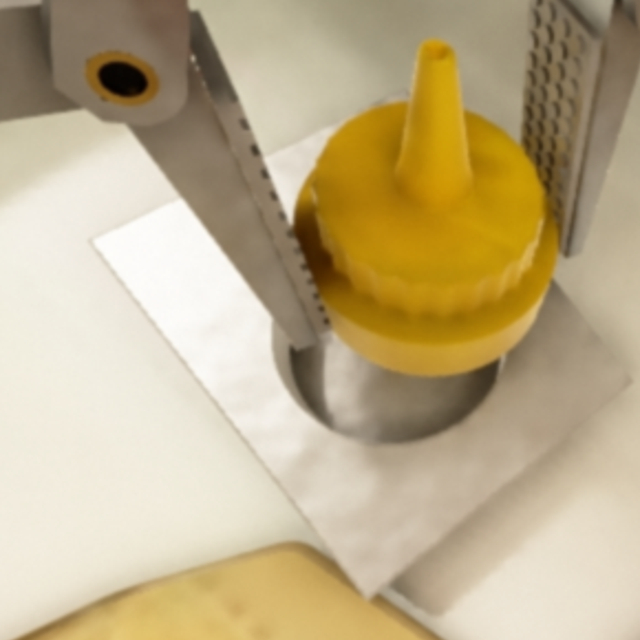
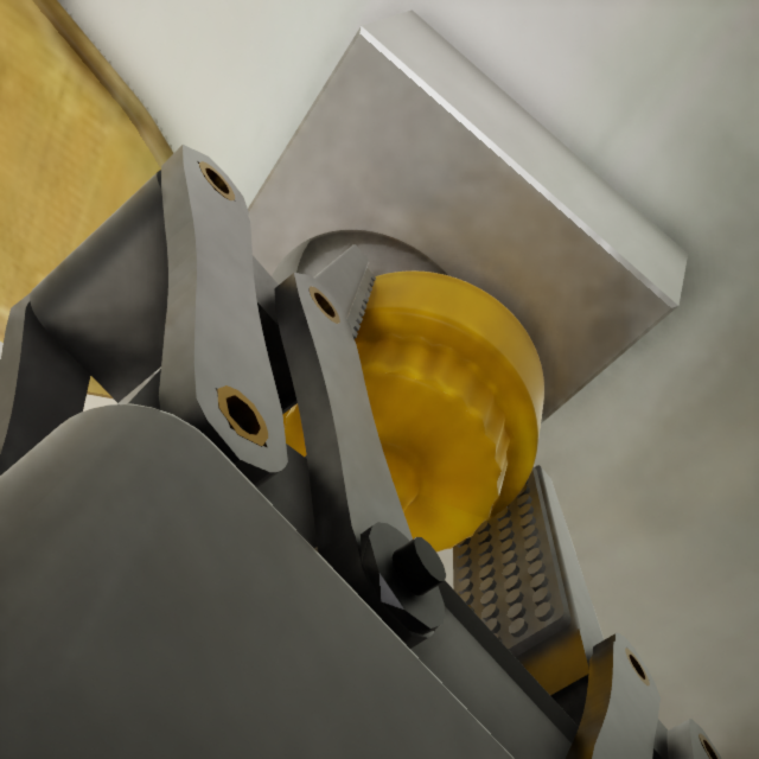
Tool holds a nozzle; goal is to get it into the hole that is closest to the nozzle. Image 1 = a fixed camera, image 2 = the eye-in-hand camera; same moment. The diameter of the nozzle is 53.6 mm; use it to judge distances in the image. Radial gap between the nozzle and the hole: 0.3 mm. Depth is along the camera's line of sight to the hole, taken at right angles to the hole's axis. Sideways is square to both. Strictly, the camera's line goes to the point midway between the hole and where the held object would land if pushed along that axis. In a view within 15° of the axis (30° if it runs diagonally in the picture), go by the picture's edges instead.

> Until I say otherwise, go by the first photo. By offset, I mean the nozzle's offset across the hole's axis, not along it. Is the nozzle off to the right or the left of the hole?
It's off to the right.
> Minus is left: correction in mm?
-10.6 mm
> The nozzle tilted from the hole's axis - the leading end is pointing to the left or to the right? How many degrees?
left, 2 degrees
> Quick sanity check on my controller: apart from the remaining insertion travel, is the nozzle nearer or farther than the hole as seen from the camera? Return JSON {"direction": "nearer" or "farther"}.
{"direction": "farther"}
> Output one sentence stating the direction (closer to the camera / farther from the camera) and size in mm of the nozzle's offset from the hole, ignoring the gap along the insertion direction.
The nozzle is 11.9 mm farther from the camera.
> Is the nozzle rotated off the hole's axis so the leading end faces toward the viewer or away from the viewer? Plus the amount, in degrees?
toward, 8 degrees
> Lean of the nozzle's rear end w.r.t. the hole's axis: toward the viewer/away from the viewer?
away
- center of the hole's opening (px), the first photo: (395, 331)
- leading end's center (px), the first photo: (433, 272)
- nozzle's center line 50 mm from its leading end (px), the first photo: (436, 125)
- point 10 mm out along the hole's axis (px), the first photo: (392, 320)
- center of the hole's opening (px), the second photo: (367, 343)
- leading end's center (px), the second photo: (421, 384)
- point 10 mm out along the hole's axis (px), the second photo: (350, 362)
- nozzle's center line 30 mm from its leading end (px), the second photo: (391, 458)
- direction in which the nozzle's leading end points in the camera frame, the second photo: [0.23, -0.47, 0.85]
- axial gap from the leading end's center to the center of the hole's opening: 6.4 mm
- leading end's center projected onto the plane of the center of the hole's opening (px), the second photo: (430, 370)
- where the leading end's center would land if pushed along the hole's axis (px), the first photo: (433, 280)
